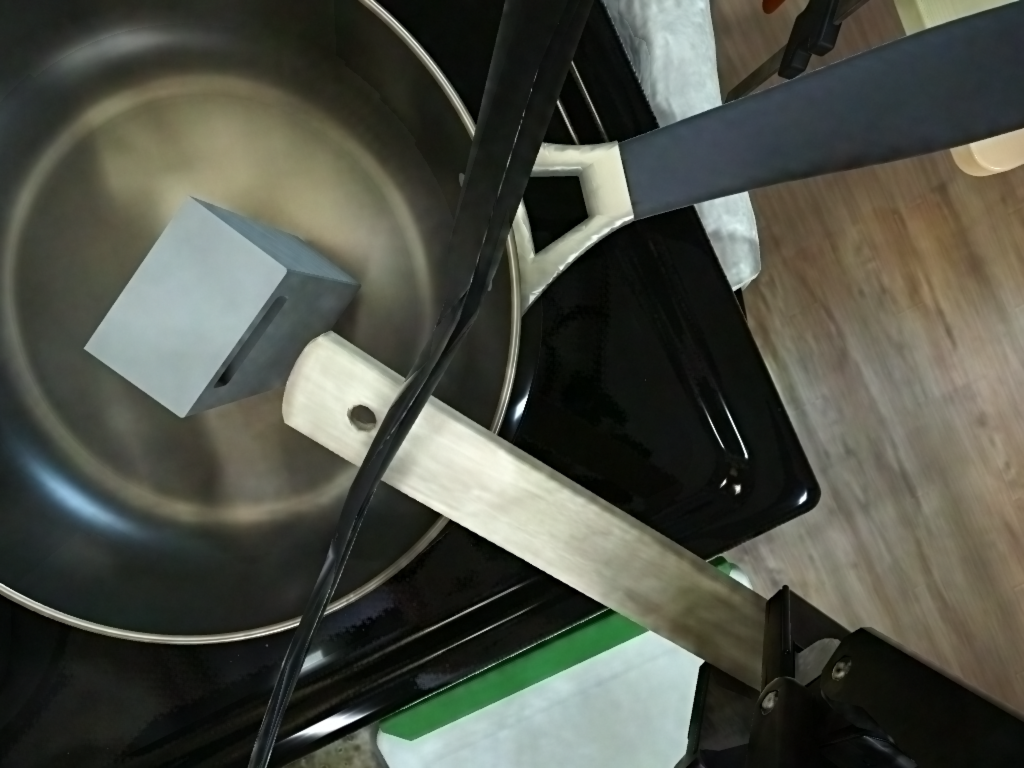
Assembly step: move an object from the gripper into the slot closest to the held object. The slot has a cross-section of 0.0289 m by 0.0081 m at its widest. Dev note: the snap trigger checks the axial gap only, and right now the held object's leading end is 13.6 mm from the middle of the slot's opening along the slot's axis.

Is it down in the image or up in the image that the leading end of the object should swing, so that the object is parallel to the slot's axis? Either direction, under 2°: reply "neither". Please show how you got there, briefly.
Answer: Leading end at (294, 369)
50 mm back along its center line: (467, 472)
If it were straight, that would be at (456, 488)
The difference has a component of 19.0 px up in the image
At about 4.03 px/mm, that's 19.0 / 4.03 = 4.7 mm
Its tail end leans asin(4.7 / 50) = 5° that way, so its leading end points down in the image
Answer: Up
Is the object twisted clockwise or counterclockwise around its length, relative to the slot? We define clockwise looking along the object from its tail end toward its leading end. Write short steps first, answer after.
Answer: Across its leading end, its midline runs from (281, 401) to (308, 336)
Matched to the slot, that would run from (275, 404) to (314, 334)
So it's rolled about 17° counterclockwise
Answer: Counterclockwise
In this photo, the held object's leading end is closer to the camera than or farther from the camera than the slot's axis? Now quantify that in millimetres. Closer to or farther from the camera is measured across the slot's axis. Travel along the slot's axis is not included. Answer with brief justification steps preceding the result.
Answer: Leading end at (294, 369), slot at (251, 341)
Gap along the axis ≈ 13.6 mm
Pushed straight in, it lands at (249, 336)
Its miss has a component of 5.1 px closer to the camera
Scale that way ≈ 1.25 px/mm
Offset = 5.1 / 1.25 = 4.1 mm
Answer: Closer, 4.1 mm
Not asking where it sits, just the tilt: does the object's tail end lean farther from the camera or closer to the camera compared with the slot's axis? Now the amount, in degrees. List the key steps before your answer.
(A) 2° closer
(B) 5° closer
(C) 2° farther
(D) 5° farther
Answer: If it were straight, the object would be seen about 78° from end-on
It's seen about 73° from end-on
Its tail end leans 78 - 73 = 5° closer to the camera, so its leading end points farther from the camera
Answer: B
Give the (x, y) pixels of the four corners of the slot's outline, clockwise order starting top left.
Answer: (277, 295), (289, 296), (226, 385), (211, 389)
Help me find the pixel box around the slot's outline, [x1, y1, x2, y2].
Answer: [211, 295, 289, 389]
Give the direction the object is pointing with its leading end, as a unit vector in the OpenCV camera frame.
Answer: [-0.86, -0.51, -0.01]
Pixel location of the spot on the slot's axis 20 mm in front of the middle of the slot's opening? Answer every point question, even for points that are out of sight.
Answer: (316, 389)
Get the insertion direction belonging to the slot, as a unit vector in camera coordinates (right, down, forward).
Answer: [-0.80, -0.60, -0.07]
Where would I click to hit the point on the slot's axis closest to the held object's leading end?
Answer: (295, 374)
